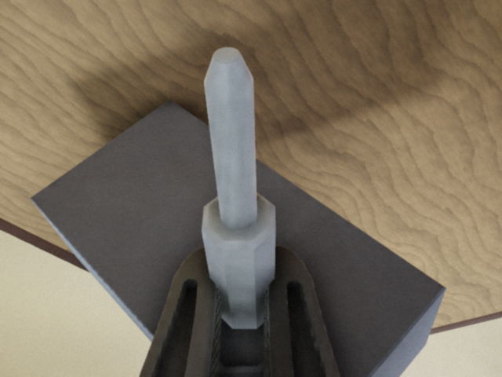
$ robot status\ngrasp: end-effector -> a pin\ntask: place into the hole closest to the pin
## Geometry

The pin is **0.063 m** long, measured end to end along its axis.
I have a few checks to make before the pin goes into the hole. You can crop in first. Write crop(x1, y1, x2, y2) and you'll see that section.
crop(90, 97, 370, 377)
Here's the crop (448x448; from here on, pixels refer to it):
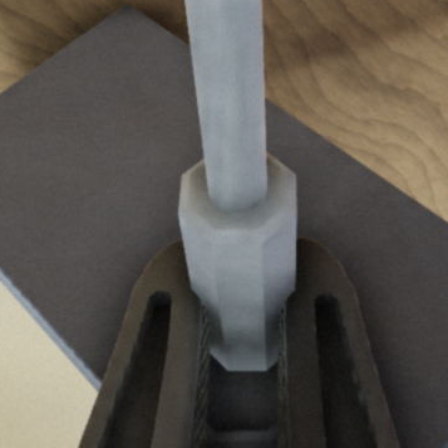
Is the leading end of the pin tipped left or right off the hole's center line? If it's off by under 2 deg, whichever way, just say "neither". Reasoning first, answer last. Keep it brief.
Leading end at (248, 330)
50 mm back along its center line: (228, 59)
If it were straight, that would be at (163, 70)
The difference has a component of 64.3 px right
At about 11.87 px/mm, that's 64.3 / 11.87 = 5.4 mm
Its rear end leans asin(5.4 / 50) = 6° that way, so its leading end points left
Answer: left
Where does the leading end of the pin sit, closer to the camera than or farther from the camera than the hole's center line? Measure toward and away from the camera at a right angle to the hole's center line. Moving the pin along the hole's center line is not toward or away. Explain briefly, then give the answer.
Leading end at (248, 330), hole at (242, 369)
Gap along the axis ≈ 5.4 mm
Pushed straight in, it lands at (254, 348)
Its miss has a component of 15.9 px farther from the camera
Scale that way ≈ 6.84 px/mm
Offset = 15.9 / 6.84 = 2.3 mm
Answer: farther
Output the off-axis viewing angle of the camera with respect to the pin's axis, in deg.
26
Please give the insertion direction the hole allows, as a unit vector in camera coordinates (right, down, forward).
[0.13, 0.62, 0.78]
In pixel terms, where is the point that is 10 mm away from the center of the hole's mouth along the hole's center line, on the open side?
(230, 337)
